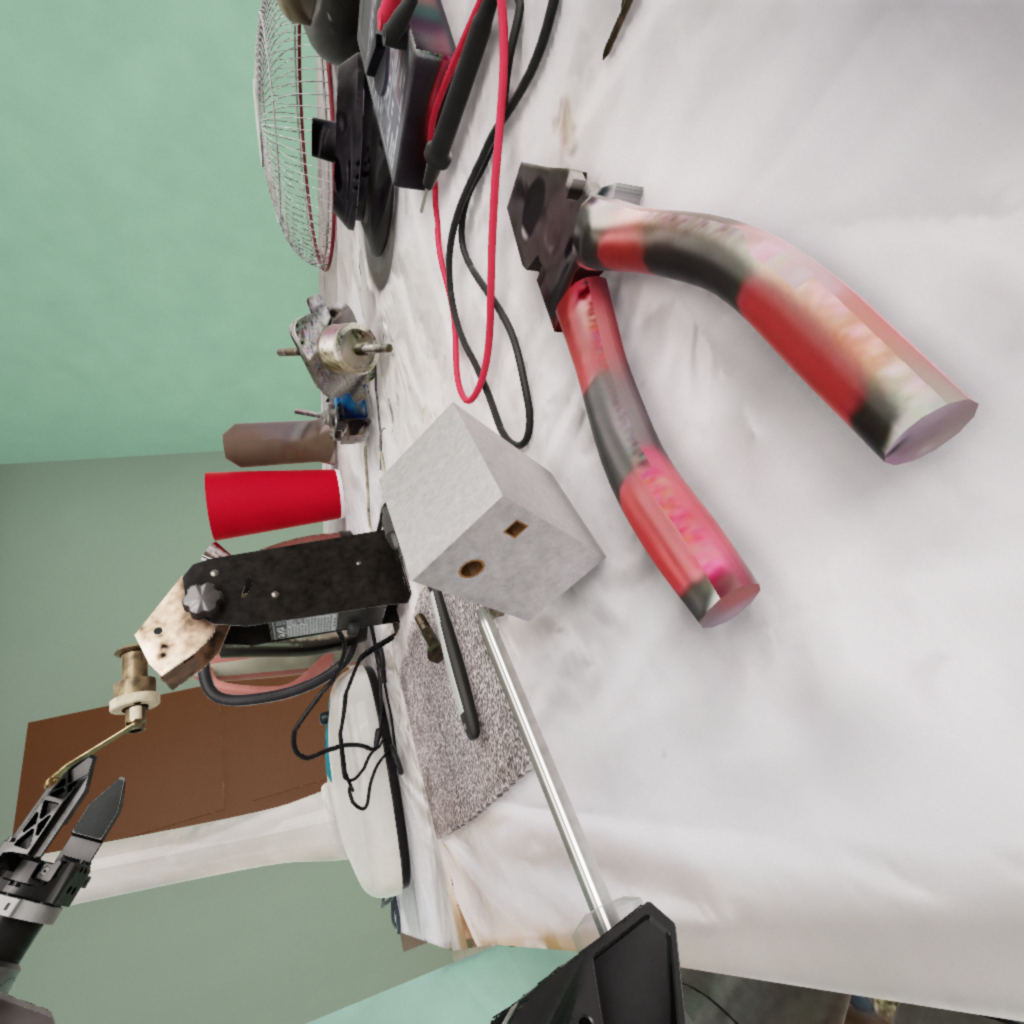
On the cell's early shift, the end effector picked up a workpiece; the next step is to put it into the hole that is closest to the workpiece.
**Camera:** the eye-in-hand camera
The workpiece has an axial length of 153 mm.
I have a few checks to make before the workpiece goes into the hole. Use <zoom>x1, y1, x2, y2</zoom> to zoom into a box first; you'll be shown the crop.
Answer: <zoom>360, 530, 540, 710</zoom>
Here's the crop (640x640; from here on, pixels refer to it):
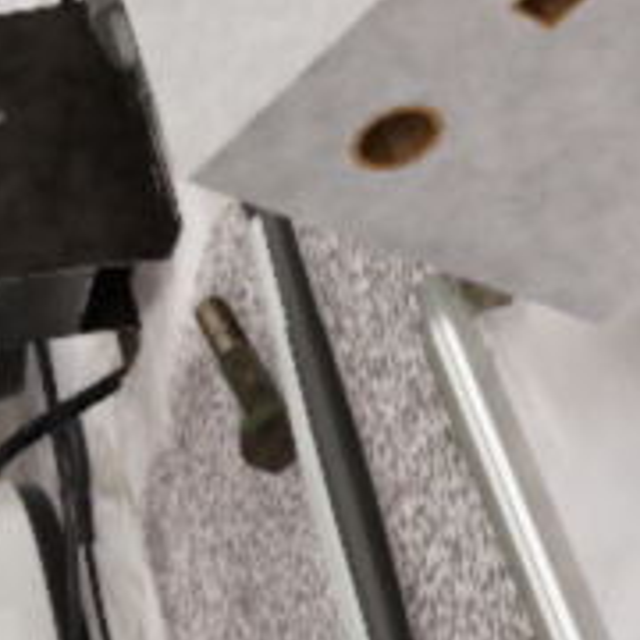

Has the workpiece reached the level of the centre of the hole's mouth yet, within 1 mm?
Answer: No
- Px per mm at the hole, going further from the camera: 6.7

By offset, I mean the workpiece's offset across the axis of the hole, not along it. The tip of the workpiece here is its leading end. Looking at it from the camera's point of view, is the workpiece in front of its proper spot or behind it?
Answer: front

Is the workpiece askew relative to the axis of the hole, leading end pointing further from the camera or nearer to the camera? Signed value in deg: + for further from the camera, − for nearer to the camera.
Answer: 1

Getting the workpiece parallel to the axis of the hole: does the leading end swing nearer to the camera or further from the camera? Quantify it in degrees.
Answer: Nearer, 1 degree
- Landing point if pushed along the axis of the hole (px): (365, 129)
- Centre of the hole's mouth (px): (397, 138)
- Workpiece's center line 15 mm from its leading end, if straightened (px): (493, 441)
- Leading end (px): (429, 285)

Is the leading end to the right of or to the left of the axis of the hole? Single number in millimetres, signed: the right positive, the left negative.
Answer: -2.3
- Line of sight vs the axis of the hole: 54 degrees
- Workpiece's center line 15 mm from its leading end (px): (492, 440)
